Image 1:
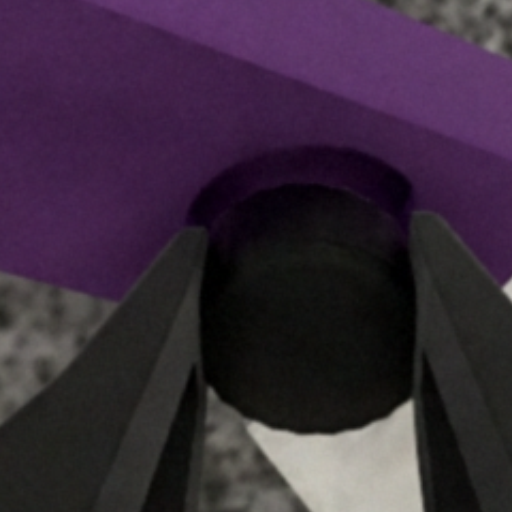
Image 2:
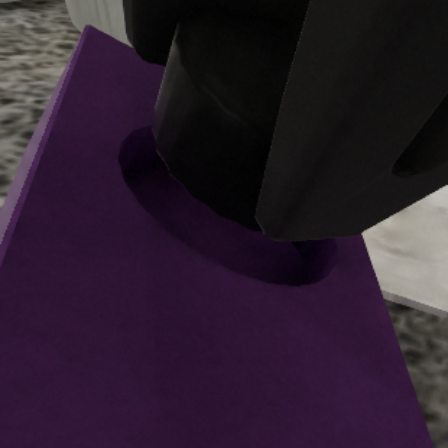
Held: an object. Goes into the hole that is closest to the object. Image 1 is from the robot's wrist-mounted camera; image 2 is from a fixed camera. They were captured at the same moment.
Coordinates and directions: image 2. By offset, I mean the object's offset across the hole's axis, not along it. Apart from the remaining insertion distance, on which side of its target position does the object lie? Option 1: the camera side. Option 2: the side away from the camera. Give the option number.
1

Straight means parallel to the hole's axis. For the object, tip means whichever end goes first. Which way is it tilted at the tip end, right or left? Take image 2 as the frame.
right

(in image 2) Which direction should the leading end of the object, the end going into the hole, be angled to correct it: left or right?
left

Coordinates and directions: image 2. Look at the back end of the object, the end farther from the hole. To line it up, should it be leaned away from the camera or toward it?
Away

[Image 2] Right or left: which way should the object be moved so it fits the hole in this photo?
right

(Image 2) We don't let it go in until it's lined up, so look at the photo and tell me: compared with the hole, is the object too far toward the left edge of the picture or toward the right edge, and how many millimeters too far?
Toward the left edge, 0.7 mm

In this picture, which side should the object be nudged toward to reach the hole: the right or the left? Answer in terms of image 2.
It should be nudged toward the right.
